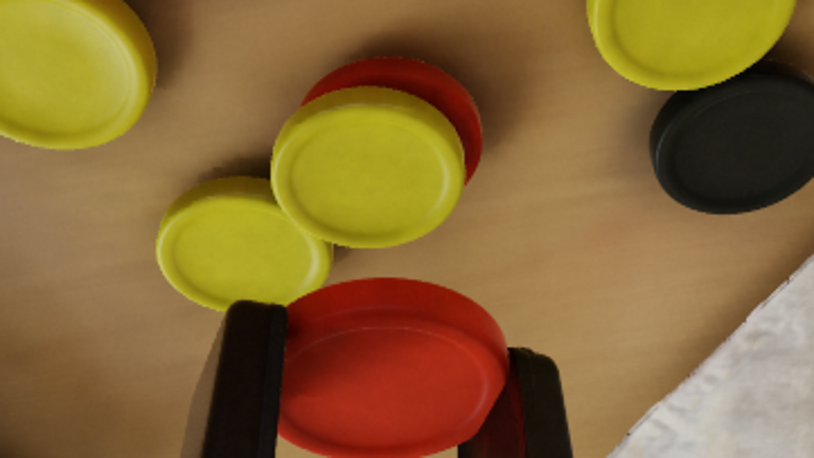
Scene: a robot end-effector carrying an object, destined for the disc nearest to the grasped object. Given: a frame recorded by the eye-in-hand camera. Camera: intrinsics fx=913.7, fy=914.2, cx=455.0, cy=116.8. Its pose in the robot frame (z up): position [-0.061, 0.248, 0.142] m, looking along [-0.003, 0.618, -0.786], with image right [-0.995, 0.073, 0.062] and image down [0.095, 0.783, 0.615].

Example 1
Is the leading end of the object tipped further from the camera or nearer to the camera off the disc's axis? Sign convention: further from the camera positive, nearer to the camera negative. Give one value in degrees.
-1.4
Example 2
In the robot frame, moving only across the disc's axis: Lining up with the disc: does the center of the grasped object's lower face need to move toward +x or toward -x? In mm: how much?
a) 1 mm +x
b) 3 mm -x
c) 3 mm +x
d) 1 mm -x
c
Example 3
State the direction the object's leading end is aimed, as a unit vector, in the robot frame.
[0.00, -0.02, -1.00]
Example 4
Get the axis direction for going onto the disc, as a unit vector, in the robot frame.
[0.00, 0.00, -1.00]
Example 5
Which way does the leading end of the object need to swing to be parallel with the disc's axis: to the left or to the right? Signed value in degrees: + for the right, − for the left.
0.4
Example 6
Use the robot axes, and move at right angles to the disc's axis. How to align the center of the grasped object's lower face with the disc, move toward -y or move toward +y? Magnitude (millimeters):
+y, 5 mm
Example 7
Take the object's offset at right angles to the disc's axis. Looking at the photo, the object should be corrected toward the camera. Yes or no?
No
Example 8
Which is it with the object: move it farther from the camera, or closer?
Move it farther from the camera, 5 mm.
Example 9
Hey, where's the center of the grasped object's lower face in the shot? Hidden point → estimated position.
(381, 356)
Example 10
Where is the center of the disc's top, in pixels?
(368, 183)
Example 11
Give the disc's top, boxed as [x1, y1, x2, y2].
[270, 105, 466, 250]
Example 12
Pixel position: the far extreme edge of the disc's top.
(368, 251)
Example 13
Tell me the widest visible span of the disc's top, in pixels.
196 px
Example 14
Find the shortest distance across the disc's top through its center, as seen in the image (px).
145 px
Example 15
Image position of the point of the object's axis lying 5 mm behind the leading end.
(382, 391)
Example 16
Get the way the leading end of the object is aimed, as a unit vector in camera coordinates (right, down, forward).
[-0.07, -0.63, 0.77]
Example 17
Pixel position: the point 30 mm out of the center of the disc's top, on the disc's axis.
(365, 330)
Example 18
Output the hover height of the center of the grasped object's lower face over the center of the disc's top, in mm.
39 mm
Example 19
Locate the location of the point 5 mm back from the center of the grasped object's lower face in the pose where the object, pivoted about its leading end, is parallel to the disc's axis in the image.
(381, 390)
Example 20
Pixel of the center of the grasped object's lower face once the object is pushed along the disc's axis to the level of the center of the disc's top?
(382, 157)
